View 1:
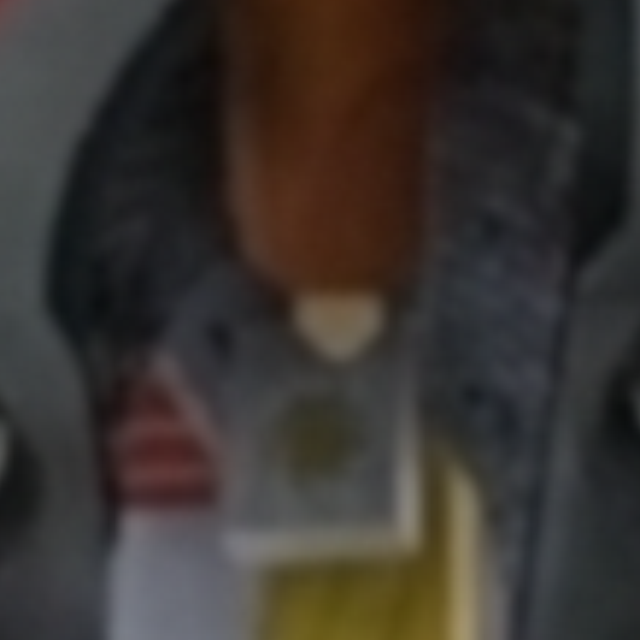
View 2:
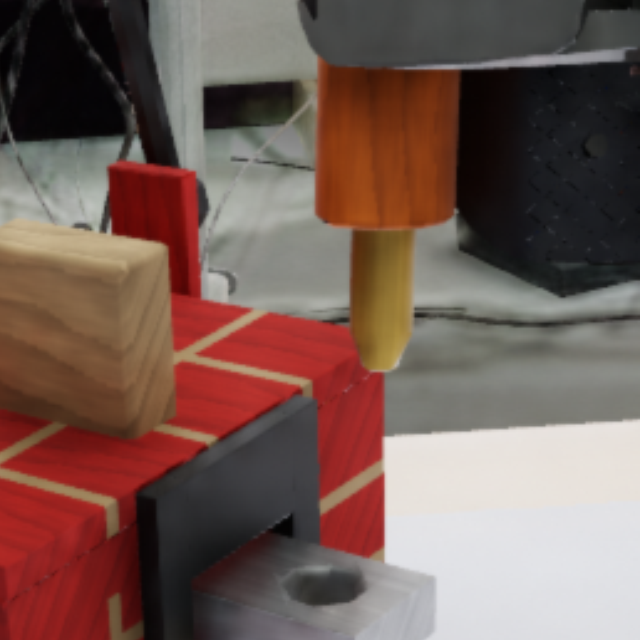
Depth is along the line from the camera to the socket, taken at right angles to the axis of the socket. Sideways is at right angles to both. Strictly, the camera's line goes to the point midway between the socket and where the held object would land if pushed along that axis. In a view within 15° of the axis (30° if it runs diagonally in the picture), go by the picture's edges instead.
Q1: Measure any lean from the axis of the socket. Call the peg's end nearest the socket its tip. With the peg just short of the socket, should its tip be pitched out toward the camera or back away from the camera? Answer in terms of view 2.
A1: Back away from the camera

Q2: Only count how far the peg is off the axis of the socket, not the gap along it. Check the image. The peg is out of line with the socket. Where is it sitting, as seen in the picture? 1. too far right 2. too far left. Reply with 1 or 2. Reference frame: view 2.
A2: 1

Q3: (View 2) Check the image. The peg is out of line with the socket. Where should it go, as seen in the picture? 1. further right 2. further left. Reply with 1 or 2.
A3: 2

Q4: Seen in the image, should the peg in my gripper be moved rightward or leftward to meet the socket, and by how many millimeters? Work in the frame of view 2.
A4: Leftward, 6 mm

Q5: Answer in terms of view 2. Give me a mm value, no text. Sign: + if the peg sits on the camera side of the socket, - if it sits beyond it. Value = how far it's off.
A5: -5

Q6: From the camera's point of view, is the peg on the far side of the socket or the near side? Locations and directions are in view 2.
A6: The far side

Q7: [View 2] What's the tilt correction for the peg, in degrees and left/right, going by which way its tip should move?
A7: 2° right

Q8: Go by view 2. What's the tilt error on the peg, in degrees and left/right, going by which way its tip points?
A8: 2° left

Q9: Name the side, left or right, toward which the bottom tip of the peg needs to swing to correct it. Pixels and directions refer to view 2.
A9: right
